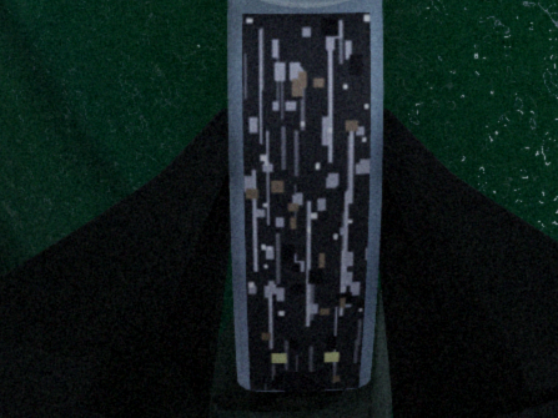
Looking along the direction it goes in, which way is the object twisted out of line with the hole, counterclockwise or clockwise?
It's twisted 11° counterclockwise out of line.
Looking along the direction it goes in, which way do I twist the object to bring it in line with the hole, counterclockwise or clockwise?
Twist it 11° clockwise.
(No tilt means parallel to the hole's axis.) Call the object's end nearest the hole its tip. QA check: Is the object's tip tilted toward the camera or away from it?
The tip is tilted 4° away from the camera.
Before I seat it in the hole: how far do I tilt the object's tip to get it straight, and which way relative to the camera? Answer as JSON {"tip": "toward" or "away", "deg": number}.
{"tip": "toward", "deg": 4}
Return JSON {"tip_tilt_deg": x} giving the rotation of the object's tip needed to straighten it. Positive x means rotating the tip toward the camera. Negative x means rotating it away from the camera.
{"tip_tilt_deg": 4}
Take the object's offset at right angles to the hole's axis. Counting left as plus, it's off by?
-6 mm
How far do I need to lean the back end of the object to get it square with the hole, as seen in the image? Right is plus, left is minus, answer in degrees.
-12°
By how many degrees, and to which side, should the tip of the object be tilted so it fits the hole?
12° to the right
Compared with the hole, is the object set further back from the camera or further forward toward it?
Further forward
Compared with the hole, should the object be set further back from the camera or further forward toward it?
Further back
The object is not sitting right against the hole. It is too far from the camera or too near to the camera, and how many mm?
Too near to the camera, by 3 mm.
